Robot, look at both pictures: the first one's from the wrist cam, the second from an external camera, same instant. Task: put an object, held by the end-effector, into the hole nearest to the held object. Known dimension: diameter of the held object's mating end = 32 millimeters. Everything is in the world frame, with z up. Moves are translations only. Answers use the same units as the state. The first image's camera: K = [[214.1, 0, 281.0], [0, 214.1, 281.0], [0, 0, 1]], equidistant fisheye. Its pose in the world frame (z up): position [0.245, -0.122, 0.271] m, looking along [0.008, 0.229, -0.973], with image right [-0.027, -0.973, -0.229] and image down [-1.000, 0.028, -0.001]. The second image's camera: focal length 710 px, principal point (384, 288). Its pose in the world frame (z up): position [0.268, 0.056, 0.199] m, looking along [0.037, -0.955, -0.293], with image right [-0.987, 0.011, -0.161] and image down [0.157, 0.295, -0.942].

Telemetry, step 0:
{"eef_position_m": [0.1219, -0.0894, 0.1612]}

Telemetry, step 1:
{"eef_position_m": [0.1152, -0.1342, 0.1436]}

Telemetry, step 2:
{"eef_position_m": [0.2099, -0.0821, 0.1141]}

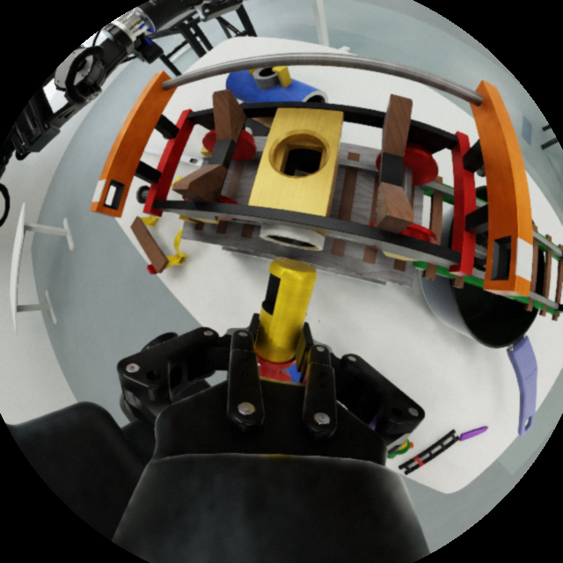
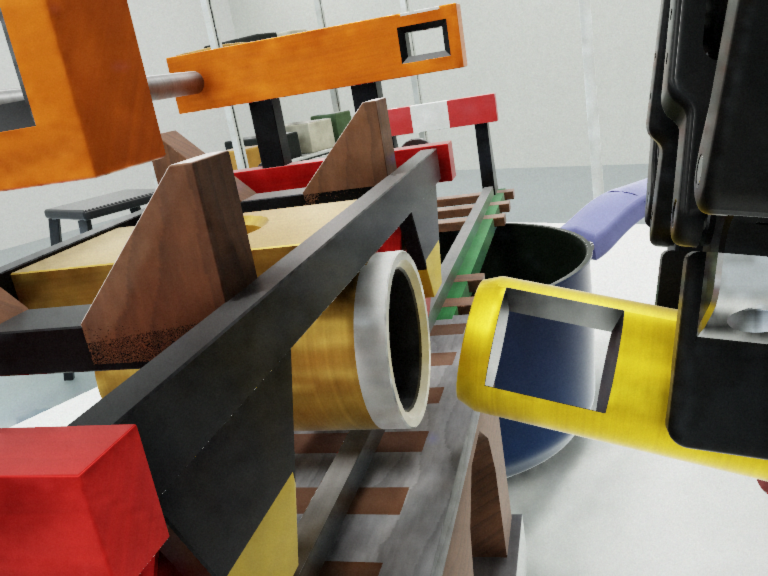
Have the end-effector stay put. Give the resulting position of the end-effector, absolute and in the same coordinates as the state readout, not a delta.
[0.2099, -0.0821, 0.1141]
